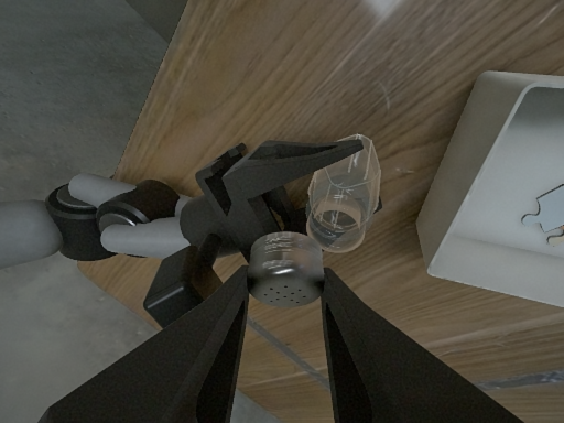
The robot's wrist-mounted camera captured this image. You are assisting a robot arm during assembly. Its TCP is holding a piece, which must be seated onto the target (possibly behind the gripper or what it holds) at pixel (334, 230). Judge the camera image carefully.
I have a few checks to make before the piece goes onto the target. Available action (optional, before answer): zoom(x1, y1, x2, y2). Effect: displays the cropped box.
zoom(200, 130, 430, 360)
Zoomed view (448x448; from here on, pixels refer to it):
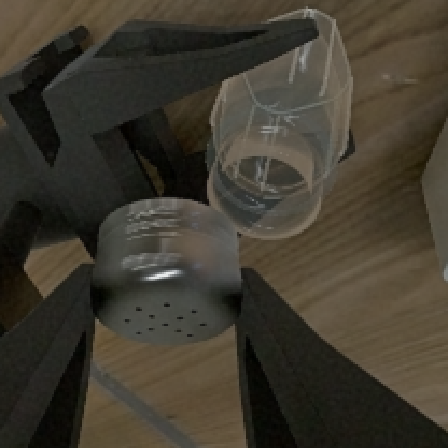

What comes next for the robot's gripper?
Tilt the piece's tail end 17 deg left and 11 deg closer to the camera, pivoting on its leading end. Shift the piece 18.8 mm right and 5.3 mm closer to the camera. Then push it straight on.

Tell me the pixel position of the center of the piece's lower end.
(168, 240)

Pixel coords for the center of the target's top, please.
(262, 196)

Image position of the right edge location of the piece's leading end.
(236, 247)

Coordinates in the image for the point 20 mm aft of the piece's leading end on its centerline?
(165, 318)

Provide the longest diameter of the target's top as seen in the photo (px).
116 px

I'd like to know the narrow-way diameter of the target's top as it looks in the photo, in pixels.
89 px

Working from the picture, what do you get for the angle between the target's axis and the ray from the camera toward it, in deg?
37 deg

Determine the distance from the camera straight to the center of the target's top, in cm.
13.5 cm

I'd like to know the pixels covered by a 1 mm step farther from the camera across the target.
3.0

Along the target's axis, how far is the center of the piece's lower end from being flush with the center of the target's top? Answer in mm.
22.2 mm

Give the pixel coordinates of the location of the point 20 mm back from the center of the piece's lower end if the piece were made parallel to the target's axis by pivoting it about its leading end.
(140, 302)

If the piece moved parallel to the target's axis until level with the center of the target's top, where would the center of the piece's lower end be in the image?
(190, 188)
